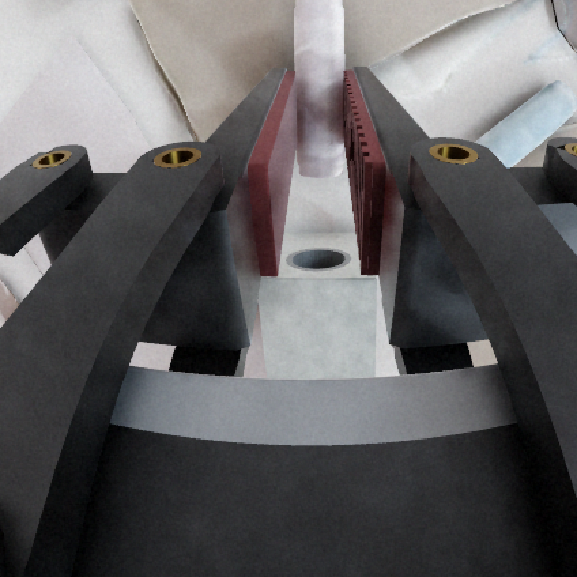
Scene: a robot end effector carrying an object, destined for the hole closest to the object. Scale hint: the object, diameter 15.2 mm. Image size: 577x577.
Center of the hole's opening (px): (318, 258)
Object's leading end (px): (321, 172)
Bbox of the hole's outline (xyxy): [291, 249, 345, 268]
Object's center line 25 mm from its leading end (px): (319, 93)
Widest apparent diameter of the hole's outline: 53 px
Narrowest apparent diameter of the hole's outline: 19 px
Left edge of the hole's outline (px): (291, 259)
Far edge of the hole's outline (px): (318, 249)
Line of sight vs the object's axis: 77°
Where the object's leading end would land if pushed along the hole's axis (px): (323, 252)
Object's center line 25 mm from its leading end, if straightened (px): (319, 93)
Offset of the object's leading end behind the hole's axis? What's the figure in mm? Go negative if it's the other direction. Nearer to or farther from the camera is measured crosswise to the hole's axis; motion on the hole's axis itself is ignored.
5.3
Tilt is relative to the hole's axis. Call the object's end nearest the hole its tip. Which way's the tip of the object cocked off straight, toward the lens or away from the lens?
Away
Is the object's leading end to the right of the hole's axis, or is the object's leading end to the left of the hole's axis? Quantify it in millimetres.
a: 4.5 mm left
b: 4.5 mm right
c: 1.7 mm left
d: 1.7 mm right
d
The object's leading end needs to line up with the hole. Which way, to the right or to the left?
Left
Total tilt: 4°
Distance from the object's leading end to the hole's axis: 5.5 mm
